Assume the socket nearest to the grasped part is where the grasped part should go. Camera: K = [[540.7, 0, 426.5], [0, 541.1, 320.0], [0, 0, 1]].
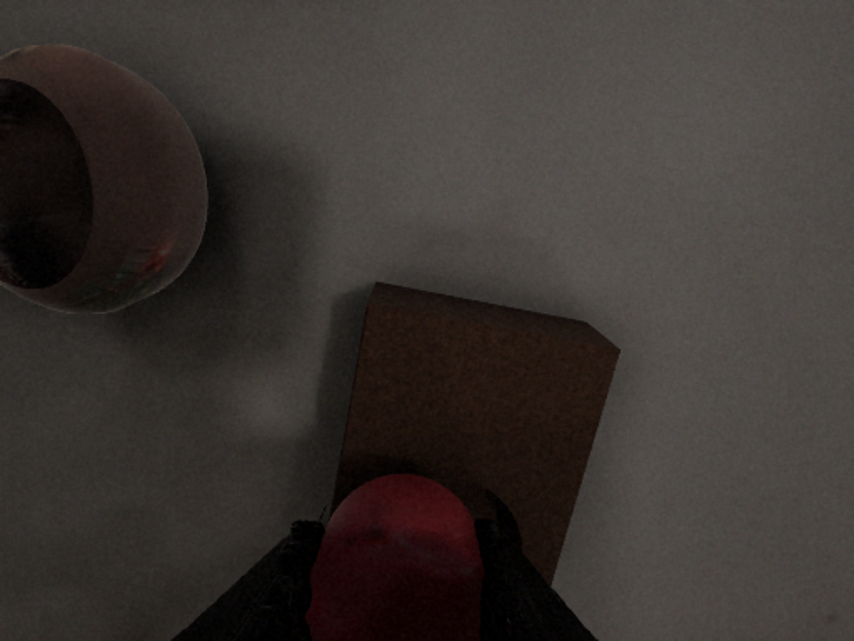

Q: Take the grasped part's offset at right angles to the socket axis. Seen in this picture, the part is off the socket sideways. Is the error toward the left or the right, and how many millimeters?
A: Toward the left, 8.5 mm
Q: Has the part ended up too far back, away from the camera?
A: No
